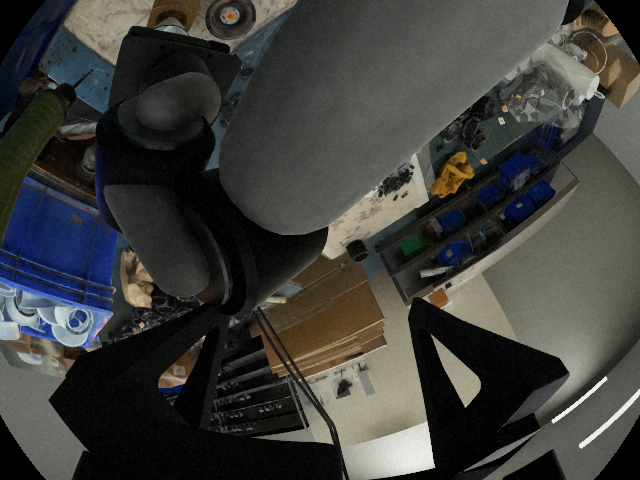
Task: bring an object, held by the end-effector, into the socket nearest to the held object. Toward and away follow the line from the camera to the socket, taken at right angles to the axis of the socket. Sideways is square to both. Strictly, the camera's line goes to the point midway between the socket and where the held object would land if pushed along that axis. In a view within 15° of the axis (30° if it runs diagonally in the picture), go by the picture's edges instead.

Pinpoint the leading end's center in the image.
[171, 21]
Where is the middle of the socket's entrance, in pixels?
[171, 20]
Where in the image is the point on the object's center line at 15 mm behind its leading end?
[169, 30]
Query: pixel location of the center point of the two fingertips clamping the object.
[164, 44]
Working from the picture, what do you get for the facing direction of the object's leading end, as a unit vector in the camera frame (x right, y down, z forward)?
[-0.10, -0.99, -0.09]
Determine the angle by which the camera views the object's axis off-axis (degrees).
44 deg
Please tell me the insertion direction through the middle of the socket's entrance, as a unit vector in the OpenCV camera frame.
[-0.09, -0.99, -0.12]
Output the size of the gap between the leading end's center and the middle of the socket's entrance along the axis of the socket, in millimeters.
2.2 mm
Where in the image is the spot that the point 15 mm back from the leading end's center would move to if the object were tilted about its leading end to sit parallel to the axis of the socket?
[169, 30]
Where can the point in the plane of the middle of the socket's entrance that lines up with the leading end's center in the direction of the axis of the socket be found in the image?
[171, 19]
